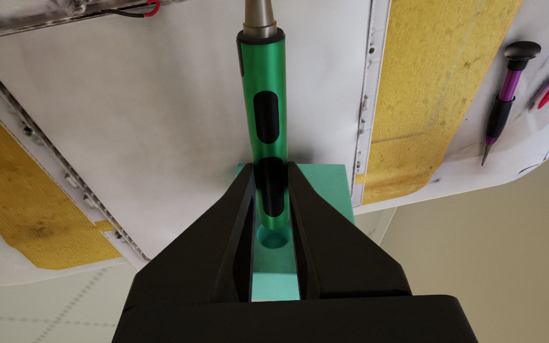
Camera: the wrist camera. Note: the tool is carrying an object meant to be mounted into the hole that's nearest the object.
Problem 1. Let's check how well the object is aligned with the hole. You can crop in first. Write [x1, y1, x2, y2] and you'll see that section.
[180, 110, 340, 270]
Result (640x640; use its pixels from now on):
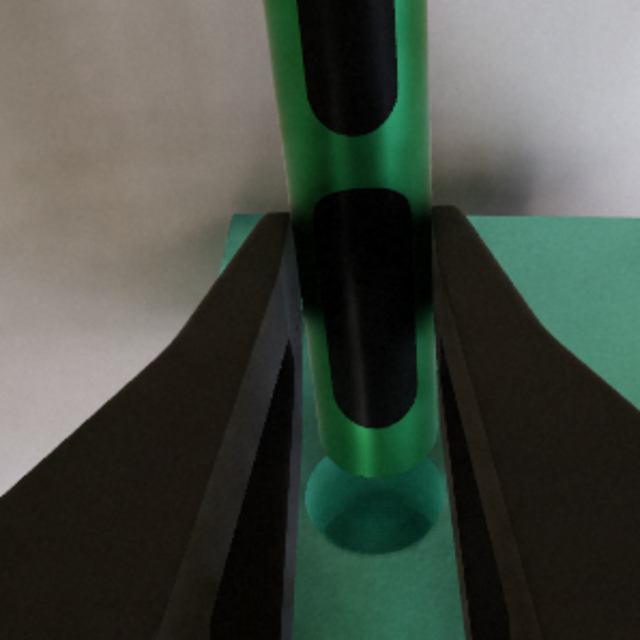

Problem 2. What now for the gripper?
Shift the object 3.6 mm closer to the camera. Then guide it straight in.
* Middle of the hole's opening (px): [374, 493]
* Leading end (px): [378, 433]
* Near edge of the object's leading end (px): [382, 481]
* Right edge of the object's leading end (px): [437, 428]
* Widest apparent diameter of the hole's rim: 139 px
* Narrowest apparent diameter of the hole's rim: 116 px
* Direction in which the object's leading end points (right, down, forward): [0.05, 0.73, 0.68]
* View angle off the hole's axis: 35 degrees

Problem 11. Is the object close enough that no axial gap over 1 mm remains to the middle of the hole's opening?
No
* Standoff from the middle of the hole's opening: 8.9 mm
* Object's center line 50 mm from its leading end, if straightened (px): [358, 145]
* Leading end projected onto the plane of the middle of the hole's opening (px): [381, 471]
